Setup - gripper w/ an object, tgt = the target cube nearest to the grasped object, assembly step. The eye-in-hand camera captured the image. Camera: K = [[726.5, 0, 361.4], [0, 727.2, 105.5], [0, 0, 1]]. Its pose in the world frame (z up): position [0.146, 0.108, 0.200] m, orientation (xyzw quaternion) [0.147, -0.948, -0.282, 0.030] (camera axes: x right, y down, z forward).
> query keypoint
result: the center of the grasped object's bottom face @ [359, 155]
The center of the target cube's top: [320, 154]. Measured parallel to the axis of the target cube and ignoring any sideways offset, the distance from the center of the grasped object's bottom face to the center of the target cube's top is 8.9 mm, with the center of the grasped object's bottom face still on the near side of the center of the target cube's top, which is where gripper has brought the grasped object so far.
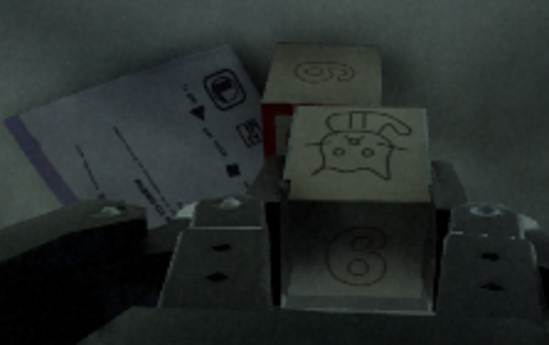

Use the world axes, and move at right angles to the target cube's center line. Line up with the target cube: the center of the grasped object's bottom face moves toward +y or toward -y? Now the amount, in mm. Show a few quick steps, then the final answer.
Move to the right ≈ -9.5 mm, along [-0.98, -0.21, 0.00]
Move further from the camera ≈ 7.5 mm, along [-0.21, 0.98, 0.00]
y: -9.5 × -0.21 + 7.5 × 0.98 = 9.3 mm
So: 9.3 mm +y

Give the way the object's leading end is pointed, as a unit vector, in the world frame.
[0.03, -0.08, -1.00]

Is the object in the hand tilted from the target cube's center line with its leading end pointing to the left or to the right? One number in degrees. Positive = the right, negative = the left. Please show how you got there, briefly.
Leading end at [359, 155]
30 mm back along its center line: [356, 252]
If it were straight, that would be at [355, 244]
The difference has a component of 1.5 px to the right
At about 4.91 px/mm, that's 1.5 / 4.91 = 0.3 mm
Its rear end leans asin(0.3 / 30) = 1° that way, so its leading end points to the left
So: -1

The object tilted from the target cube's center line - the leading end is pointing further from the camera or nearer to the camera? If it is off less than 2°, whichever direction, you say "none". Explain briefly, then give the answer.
If it were straight, the object would be seen about 37° from end-on
It's seen about 41° from end-on
Its rear end leans 41 - 37 = 4° further from the camera, so its leading end points nearer to the camera
So: Nearer

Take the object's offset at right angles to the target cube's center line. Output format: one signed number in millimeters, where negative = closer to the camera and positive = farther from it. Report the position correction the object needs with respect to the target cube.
7.5

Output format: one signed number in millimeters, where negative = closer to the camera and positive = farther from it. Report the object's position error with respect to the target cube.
-7.5

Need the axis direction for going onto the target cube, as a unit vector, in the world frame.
[0.00, 0.00, -1.00]
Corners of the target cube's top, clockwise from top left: [260, 102], [381, 107], [376, 202], [265, 197]
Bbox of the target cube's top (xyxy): [260, 102, 381, 202]
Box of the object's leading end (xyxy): [293, 104, 426, 200]
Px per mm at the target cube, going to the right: 4.0
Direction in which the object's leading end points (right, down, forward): [0.02, -0.61, 0.79]
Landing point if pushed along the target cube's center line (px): [360, 133]
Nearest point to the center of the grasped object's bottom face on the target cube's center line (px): [318, 176]
